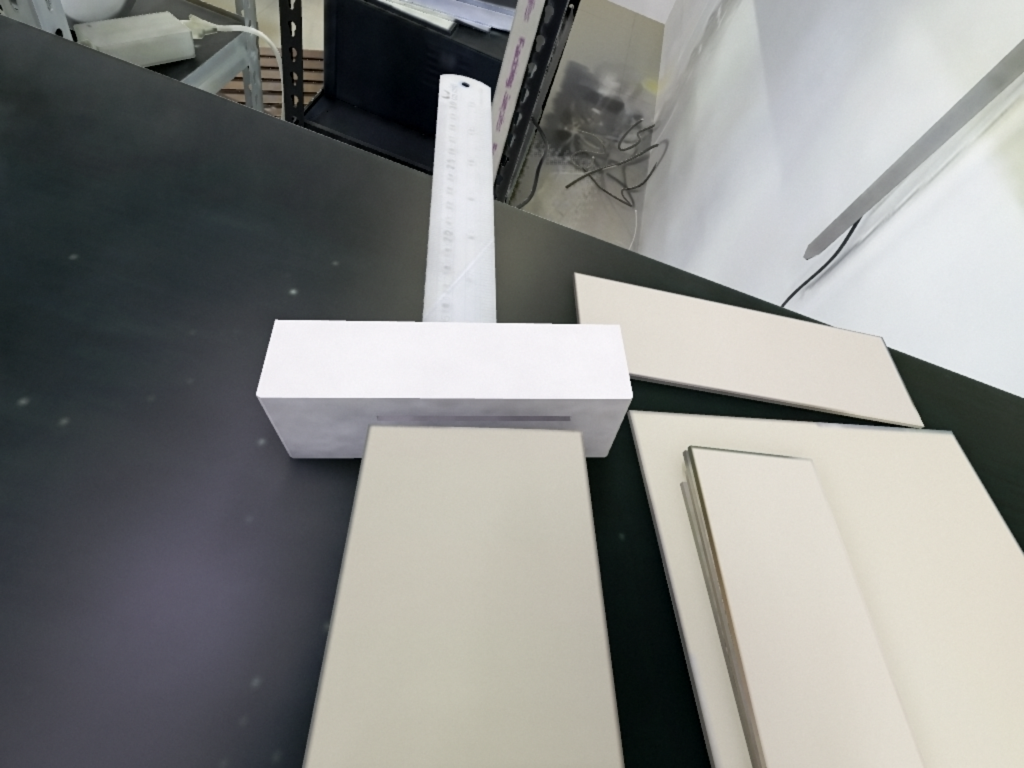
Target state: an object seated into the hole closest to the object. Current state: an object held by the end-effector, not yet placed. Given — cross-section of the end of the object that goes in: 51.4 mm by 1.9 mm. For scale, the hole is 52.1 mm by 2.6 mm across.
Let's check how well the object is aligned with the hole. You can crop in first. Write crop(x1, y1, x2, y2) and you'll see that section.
crop(130, 150, 730, 750)
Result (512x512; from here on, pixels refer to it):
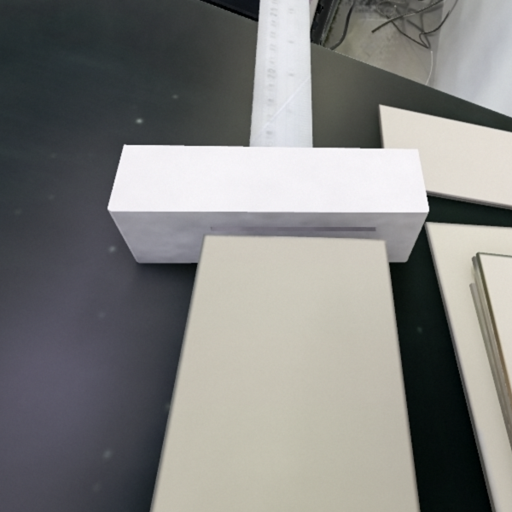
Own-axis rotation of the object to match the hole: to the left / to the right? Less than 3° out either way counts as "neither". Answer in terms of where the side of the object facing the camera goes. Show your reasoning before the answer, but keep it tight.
Across its leading end, its midline runs from [203, 235] to [385, 241]
Matched to the hole, that would run from [204, 236] to [385, 240]
So it's rolled about 1° to the right
So: neither
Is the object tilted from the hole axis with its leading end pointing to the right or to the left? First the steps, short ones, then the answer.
Leading end at [295, 238]
50 mm back along its center line: [290, 423]
If it were straight, that would be at [296, 431]
The difference has a component of 6.0 px to the left
At about 4.56 px/mm, that's 6.0 / 4.56 = 1.3 mm
Its rear end leans asin(1.3 / 50) = 1° that way, so its leading end points to the right
So: Right
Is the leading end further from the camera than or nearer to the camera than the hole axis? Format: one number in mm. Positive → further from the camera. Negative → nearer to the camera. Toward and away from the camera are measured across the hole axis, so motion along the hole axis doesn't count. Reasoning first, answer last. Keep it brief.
Leading end at [295, 238], hole at [294, 229]
Gap along the axis ≈ 10.1 mm
Pushed straight in, it lands at [295, 208]
Its miss has a component of 20.2 px nearer to the camera
Scale that way ≈ 1.74 px/mm
Offset = 20.2 / 1.74 = 11.6 mm
So: -11.6
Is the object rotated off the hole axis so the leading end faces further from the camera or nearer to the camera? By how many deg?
Further, 8°
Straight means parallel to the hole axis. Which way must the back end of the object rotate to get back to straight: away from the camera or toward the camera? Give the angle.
Away from the camera, 8°
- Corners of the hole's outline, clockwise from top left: [210, 226], [377, 227], [375, 231], [211, 231]
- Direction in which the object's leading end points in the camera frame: [-0.02, -0.74, 0.67]
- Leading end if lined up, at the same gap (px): [294, 257]
